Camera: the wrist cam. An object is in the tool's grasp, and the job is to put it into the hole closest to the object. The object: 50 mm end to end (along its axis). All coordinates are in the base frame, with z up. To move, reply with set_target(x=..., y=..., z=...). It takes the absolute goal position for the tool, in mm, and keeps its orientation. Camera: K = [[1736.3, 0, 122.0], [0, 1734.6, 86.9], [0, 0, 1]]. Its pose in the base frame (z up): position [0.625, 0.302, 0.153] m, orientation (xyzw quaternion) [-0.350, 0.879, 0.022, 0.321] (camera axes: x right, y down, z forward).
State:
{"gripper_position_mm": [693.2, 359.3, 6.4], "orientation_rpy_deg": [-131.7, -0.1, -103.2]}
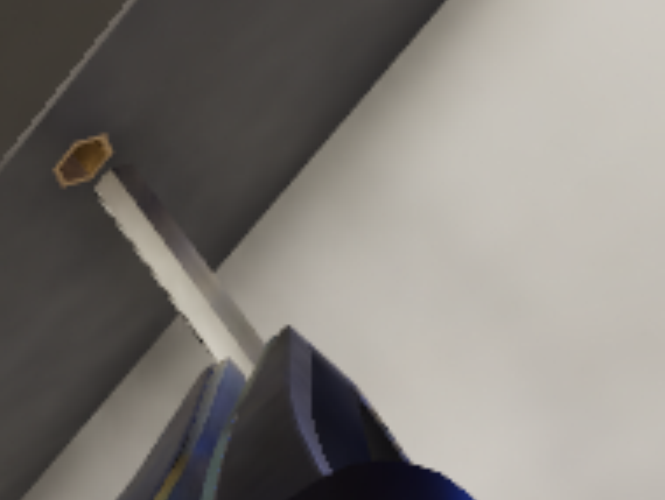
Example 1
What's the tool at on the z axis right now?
6.4
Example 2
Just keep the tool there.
set_target(x=693.2, y=359.3, z=6.4)
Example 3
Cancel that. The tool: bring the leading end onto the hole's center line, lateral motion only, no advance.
set_target(x=693.2, y=359.4, z=9.5)
